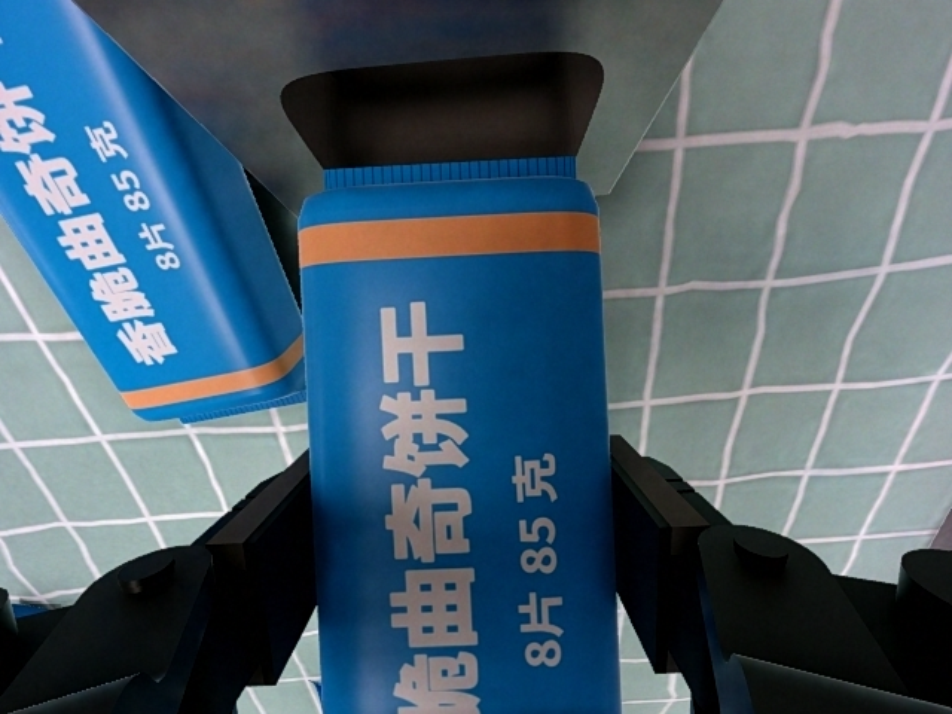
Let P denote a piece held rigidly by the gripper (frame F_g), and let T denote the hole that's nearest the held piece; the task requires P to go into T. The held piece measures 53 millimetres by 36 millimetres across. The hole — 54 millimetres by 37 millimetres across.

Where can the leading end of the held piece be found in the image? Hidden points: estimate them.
[449, 163]

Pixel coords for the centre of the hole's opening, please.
[448, 139]

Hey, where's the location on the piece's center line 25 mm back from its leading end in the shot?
[455, 287]

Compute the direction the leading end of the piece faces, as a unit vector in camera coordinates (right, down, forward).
[-0.05, -1.00, -0.01]

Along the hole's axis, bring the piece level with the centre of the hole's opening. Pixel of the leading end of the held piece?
[448, 151]

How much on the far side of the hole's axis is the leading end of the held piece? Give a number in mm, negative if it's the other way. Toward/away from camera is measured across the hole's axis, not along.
+3.7

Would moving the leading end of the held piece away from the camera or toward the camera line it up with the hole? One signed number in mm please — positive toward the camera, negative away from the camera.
+3.7

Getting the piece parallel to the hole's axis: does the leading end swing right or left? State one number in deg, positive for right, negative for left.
-1.6

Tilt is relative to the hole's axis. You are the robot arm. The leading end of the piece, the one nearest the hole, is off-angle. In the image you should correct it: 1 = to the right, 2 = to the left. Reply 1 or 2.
2

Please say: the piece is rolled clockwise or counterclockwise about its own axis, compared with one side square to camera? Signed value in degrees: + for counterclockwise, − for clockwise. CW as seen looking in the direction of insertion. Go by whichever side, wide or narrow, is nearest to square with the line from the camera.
+3.3

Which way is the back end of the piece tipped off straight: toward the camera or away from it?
The back end is tipped away from the camera.

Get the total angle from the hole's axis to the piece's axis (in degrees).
6.6
